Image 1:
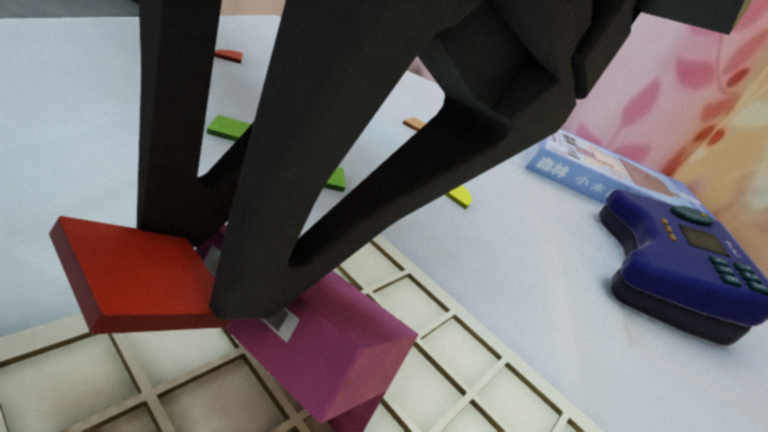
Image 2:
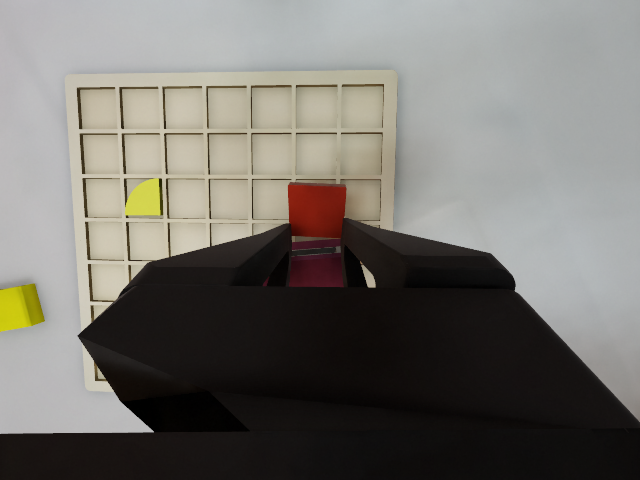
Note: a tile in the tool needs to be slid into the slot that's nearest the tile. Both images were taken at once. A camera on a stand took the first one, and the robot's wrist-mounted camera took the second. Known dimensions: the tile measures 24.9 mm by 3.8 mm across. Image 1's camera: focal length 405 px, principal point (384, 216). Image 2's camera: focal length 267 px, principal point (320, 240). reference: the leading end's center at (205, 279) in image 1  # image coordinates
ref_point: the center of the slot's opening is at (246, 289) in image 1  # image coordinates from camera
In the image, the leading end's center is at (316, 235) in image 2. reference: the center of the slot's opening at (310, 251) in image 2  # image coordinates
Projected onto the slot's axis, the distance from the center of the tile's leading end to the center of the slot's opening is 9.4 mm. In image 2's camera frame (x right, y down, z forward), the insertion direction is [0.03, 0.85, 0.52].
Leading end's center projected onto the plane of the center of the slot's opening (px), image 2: (317, 251)

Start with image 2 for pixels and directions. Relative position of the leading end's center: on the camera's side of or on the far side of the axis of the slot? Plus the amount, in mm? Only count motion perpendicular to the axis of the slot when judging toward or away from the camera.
0.3 mm to the camera's side
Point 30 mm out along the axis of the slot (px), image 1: (112, 288)

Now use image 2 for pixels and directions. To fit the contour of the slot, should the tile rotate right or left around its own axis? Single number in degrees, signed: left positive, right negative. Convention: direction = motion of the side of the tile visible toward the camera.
-8.8

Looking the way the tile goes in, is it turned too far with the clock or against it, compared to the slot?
With it
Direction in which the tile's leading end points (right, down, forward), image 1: [0.47, 0.19, 0.86]

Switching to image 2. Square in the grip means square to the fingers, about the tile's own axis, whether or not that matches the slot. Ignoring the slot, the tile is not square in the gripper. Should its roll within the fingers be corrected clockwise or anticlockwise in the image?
Anticlockwise

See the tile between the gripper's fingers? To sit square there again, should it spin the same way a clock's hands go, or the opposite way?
It should spin the opposite way to a clock's hands, by 4.1°.
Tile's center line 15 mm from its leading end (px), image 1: (134, 273)
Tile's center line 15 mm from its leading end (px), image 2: (316, 205)
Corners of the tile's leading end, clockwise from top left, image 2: (290, 232), (342, 234), (342, 238), (289, 236)
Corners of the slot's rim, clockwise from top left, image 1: (218, 252), (288, 313), (278, 331), (210, 269)

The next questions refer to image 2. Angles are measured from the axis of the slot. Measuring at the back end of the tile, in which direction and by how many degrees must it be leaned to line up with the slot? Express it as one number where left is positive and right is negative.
+3.2°
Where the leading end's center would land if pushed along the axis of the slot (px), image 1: (239, 280)
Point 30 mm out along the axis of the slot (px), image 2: (306, 194)
